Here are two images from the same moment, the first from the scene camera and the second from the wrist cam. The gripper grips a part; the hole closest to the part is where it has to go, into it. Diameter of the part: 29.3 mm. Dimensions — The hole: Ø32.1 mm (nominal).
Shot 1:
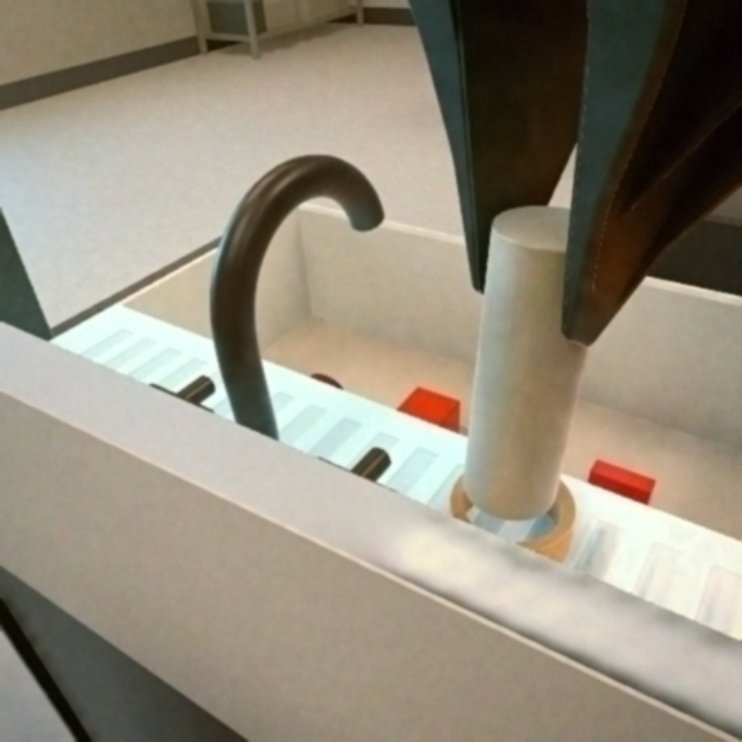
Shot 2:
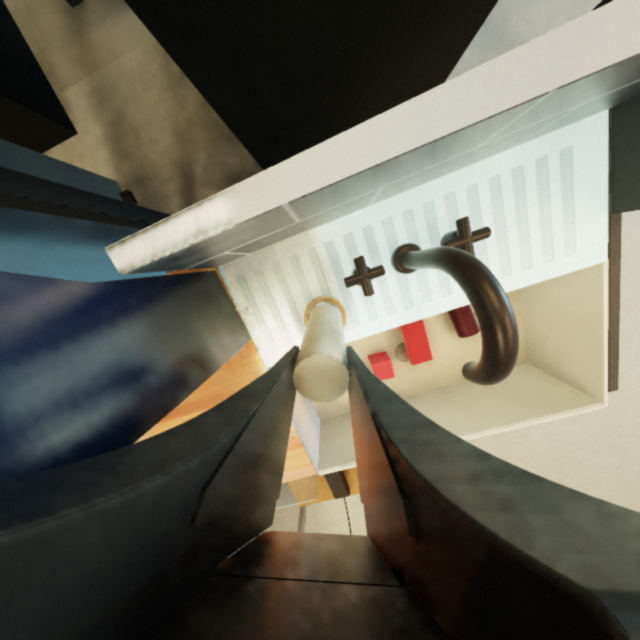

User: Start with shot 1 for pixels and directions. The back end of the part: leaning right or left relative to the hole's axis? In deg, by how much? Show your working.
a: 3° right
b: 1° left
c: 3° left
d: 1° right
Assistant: Leading end at (508, 487)
50 mm back along its center line: (530, 356)
If it were straight, that would be at (519, 360)
The difference has a component of 10.3 px right
At about 3.7 px/mm, that's 10.3 / 3.7 = 2.8 mm
Its back end leans asin(2.8 / 50) = 3° that way, so its leading end points left
Answer: a

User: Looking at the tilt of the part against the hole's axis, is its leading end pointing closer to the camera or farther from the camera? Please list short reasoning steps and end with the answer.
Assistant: If it were straight, the part would be seen about 44° from end-on
It's seen about 47° from end-on
Its back end leans 47 - 44 = 3° farther from the camera, so its leading end points closer to the camera
Answer: closer

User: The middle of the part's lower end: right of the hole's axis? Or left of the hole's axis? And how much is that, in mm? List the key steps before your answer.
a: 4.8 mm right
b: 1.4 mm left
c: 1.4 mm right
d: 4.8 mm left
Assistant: Leading end at (508, 487), hole at (512, 501)
Gap along the axis ≈ 7.4 mm
Pushed straight in, it lands at (507, 503)
Its miss has a component of 4.5 px left
Scale that way ≈ 3.13 px/mm
Offset = 4.5 / 3.13 = 1.4 mm
Answer: b

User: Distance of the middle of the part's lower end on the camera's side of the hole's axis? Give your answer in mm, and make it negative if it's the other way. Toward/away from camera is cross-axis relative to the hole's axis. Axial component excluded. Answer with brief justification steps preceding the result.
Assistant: Shot 1: leading end at (508, 487), hole at (512, 501)
Shot 2: leading end at (325, 319), hole at (325, 319)
Let g be the gap along the axis, d the offset away from shot 1's camera, and s the offset to the right in shot 1
s ≈ -1.4 mm
In shot 1 it looks 4.2 mm out along the axis: 0.69 g + 0.73 d = 4.2
In shot 2 it looks 0.3 mm across the axis (right is positive): 0.69 d - 0.73 s = 0.3
Solving: g = 7.2 mm, d = -1.0 mm
Answer: 1.0

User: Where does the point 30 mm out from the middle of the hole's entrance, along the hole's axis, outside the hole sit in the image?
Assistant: (518, 432)

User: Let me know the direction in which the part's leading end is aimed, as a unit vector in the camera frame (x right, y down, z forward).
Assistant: [-0.01, 0.83, 0.56]

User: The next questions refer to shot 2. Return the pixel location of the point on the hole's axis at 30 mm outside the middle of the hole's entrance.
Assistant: (324, 329)

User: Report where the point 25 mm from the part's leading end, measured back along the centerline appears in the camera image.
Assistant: (324, 330)

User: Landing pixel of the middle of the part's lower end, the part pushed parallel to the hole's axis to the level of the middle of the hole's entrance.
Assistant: (325, 317)

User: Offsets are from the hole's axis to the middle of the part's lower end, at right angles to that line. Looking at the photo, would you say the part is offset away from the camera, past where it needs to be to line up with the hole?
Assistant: No
